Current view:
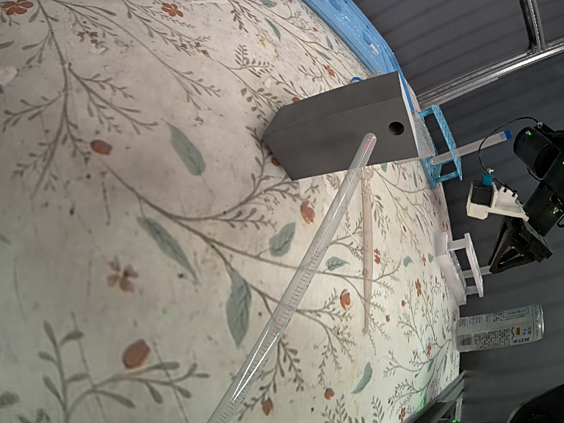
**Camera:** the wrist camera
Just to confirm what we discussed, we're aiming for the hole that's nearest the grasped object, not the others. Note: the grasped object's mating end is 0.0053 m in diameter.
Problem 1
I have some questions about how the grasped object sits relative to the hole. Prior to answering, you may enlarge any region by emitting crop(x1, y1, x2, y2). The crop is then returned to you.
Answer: crop(330, 100, 430, 200)
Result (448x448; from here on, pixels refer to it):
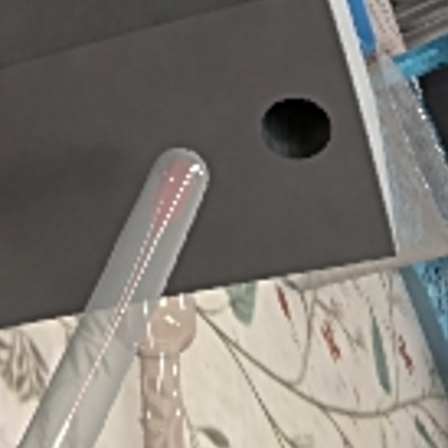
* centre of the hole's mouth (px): (296, 129)
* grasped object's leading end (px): (187, 159)
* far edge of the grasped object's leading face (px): (188, 179)
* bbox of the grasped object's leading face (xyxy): [163, 139, 211, 179]
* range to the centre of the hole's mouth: 11.5 cm
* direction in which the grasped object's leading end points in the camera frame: [0.48, -0.78, 0.41]
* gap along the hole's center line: 3.3 mm
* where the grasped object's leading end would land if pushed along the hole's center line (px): (188, 140)
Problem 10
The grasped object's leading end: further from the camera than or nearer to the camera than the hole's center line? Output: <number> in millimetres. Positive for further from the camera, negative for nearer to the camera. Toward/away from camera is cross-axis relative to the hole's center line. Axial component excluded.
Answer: 1.8
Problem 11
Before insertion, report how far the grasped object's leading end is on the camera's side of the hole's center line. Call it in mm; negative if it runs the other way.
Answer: -1.8
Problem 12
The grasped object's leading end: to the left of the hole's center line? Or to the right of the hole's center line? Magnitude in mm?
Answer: 10.3 mm left
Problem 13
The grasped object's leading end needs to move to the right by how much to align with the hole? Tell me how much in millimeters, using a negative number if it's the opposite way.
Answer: 10.3
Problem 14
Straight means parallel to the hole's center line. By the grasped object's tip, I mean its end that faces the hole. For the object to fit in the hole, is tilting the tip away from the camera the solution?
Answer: Yes
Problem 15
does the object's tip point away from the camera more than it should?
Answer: no
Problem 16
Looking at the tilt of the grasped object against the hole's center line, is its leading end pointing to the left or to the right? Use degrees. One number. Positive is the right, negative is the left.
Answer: 13
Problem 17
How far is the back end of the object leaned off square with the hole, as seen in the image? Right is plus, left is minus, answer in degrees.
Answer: -13°
